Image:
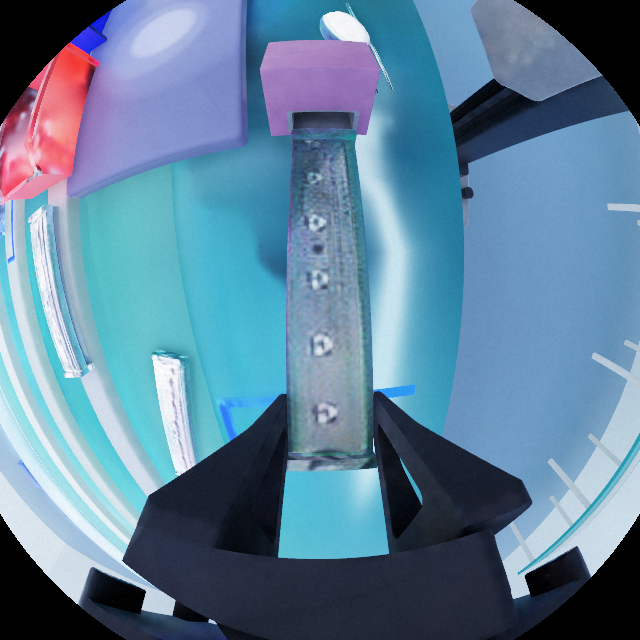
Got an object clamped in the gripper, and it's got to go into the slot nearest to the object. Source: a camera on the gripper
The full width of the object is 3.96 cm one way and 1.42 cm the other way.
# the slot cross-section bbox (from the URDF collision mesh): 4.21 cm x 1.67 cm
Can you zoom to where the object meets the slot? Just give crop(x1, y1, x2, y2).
crop(130, 50, 440, 360)
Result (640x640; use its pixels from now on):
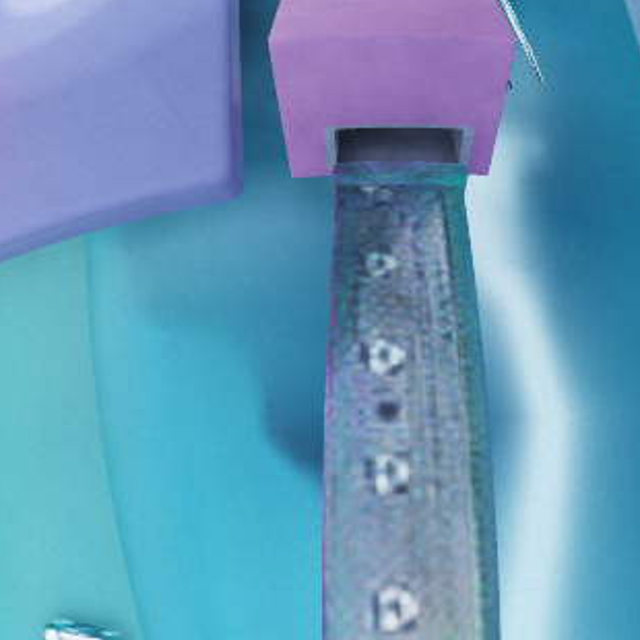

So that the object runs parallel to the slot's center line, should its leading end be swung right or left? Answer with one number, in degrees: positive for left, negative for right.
1

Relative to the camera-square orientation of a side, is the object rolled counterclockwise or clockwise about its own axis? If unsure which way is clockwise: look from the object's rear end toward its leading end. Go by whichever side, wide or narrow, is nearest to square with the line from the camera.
clockwise

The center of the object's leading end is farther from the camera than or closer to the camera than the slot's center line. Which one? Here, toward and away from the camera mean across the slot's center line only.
closer

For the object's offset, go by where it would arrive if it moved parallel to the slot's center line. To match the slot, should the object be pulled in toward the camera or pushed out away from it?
Pushed out

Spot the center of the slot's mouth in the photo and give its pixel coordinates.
[398, 146]

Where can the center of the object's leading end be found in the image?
[400, 177]

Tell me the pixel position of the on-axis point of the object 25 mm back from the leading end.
[402, 230]

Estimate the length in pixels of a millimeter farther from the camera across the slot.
2.2

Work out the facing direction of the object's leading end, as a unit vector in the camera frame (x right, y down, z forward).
[-0.01, -0.99, 0.16]

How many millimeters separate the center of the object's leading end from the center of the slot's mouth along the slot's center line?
21 mm

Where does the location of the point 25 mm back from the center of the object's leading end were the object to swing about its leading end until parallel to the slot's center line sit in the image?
[404, 230]

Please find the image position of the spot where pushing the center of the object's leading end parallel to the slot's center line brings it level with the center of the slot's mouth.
[397, 139]
